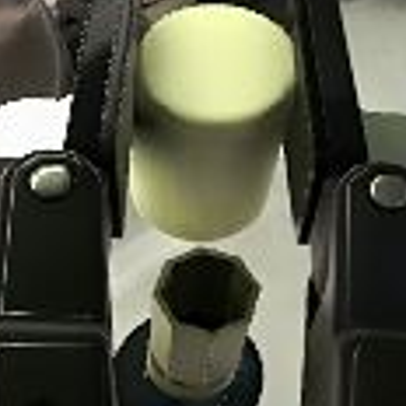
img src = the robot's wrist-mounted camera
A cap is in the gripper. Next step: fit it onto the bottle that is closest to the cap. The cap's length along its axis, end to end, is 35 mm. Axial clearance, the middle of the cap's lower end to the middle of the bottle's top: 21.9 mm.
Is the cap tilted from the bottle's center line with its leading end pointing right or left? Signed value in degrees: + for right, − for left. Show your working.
Leading end at [200, 186]
30 mm back along its center line: [210, 80]
If it were straight, that would be at [213, 81]
The difference has a component of 2.8 px left
At about 6.59 px/mm, that's 2.8 / 6.59 = 0.4 mm
Its top leans asin(0.4 / 30) = 1° that way, so its leading end points right
=> 1
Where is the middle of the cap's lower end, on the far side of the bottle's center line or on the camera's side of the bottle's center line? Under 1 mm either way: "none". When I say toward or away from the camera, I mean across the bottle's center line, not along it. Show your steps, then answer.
Leading end at [200, 186], bottle at [207, 291]
Gap along the axis ≈ 21.9 mm
Pushed straight on, it lands at [192, 243]
Its miss has a component of 45.6 px away from the camera
Scale that way ≈ 4.31 px/mm
Offset = 45.6 / 4.31 = 10.6 mm
=> Far side
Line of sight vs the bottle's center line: 26°
